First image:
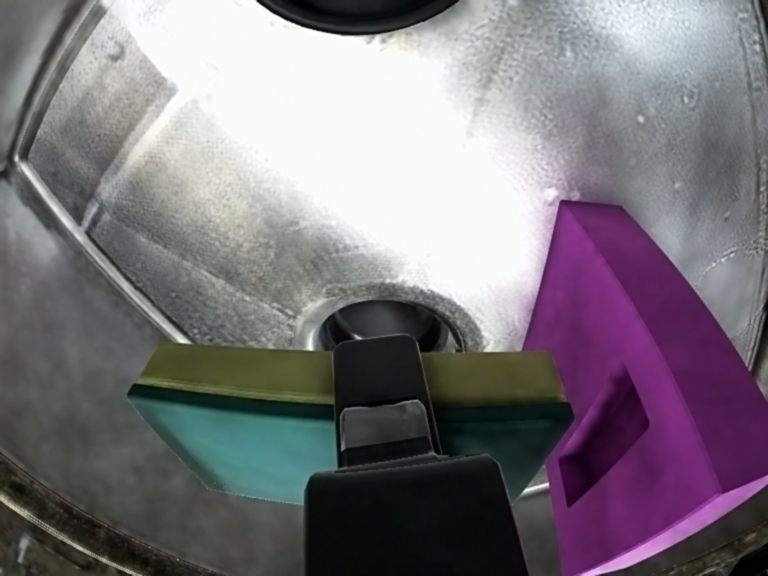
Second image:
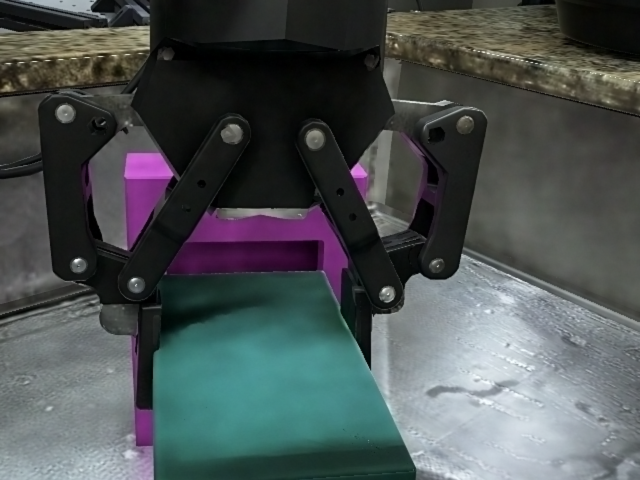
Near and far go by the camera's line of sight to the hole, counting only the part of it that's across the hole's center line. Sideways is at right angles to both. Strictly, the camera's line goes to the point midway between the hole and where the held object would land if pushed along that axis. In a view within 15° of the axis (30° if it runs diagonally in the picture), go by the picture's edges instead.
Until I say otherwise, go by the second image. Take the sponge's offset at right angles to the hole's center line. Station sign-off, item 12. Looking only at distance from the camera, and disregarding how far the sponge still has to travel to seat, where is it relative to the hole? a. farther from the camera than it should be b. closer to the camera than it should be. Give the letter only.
a

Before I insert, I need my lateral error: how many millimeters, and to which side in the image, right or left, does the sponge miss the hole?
5.2 mm, left
